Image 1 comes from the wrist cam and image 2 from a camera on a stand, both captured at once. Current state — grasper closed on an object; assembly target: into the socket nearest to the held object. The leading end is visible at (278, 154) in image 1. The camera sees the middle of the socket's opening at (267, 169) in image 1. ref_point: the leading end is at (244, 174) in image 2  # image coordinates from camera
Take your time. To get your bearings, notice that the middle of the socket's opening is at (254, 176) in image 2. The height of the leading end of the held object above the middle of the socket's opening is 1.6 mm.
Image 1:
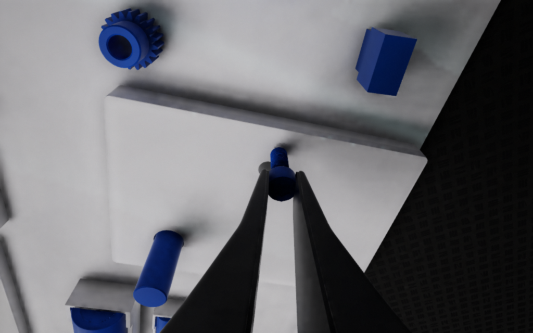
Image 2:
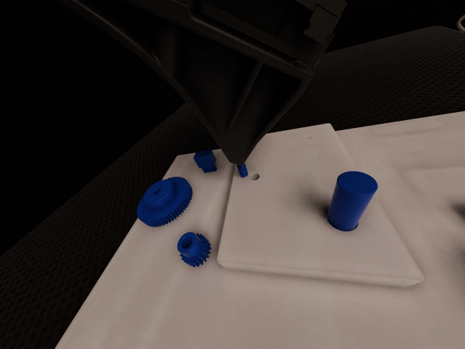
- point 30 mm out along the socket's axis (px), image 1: (269, 209)
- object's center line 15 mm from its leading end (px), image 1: (280, 171)
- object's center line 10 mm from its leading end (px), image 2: (241, 167)
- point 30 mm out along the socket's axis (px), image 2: (248, 152)
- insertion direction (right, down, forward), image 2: [0.28, 0.69, 0.67]
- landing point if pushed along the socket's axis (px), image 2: (244, 175)
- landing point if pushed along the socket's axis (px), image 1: (278, 152)
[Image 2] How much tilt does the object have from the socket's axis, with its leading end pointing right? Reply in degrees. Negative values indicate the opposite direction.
0
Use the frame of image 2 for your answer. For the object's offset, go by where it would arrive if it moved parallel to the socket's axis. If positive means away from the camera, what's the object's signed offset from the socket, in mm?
+5.6 mm
